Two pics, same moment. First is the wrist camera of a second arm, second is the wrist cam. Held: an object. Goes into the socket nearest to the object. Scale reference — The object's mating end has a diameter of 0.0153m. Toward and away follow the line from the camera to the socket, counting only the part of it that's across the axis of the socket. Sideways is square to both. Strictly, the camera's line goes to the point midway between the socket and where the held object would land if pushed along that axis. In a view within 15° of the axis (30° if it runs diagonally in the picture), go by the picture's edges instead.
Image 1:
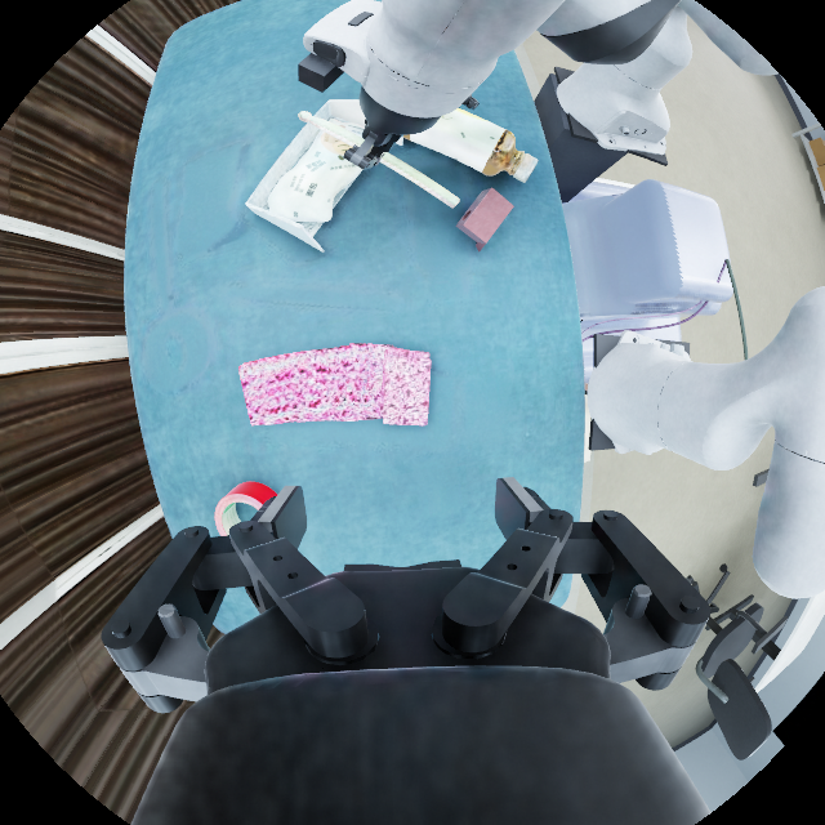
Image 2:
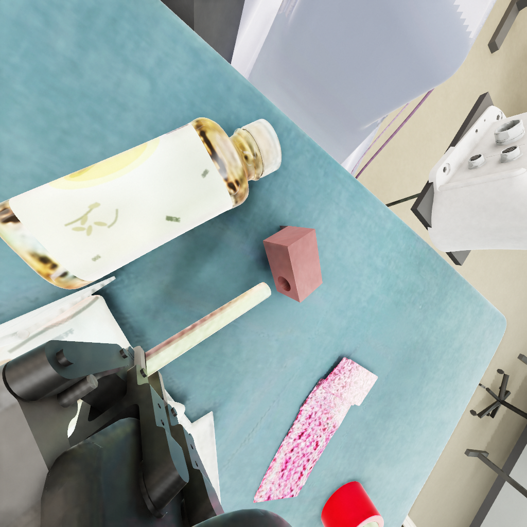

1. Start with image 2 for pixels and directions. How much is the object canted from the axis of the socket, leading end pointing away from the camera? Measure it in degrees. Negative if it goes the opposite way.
-5

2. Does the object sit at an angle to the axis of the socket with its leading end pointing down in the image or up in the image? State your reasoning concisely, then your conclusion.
Leading end at (267, 288)
50 mm back along its center line: (220, 317)
If it were straight, that would be at (223, 320)
The difference has a component of 4.4 px up in the image
At about 1.19 px/mm, that's 4.4 / 1.19 = 3.7 mm
Its back end leans asin(3.7 / 50) = 4° that way, so its leading end points down in the image
Answer: Down

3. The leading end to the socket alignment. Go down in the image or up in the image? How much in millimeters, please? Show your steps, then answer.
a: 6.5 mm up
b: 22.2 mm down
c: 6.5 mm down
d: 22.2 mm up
Leading end at (267, 288), socket at (284, 283)
Gap along the axis ≈ 17.4 mm
Pushed straight in, it lands at (280, 278)
Its miss has a component of 6.6 px up in the image
Scale that way ≈ 1.01 px/mm
Offset = 6.6 / 1.01 = 6.5 mm
Answer: c
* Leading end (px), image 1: (456, 204)
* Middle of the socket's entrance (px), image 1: (466, 215)
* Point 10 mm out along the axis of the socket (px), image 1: (460, 210)
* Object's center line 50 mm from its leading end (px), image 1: (423, 181)
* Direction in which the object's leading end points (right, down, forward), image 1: [0.82, 0.49, 0.29]
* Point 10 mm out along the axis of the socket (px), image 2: (276, 289)
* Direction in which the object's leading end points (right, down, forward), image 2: [0.80, -0.46, 0.38]
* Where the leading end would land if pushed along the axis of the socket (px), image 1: (467, 212)

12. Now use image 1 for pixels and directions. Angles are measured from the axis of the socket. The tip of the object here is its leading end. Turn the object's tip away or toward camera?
away
